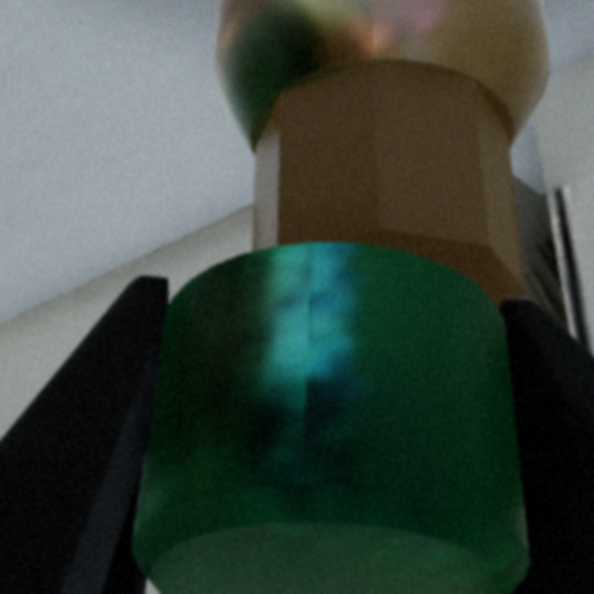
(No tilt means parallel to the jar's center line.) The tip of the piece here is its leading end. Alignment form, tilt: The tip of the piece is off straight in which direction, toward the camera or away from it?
The tip is off straight by 7° away from the camera.
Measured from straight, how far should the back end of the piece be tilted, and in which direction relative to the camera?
7°, away from the camera
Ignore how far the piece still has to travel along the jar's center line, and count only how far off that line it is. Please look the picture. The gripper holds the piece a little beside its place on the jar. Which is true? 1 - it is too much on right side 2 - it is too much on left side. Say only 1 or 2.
2
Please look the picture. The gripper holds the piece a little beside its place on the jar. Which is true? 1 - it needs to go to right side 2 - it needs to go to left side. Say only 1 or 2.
1
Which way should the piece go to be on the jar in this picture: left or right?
right
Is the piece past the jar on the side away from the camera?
No
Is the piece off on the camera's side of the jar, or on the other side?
the camera's side
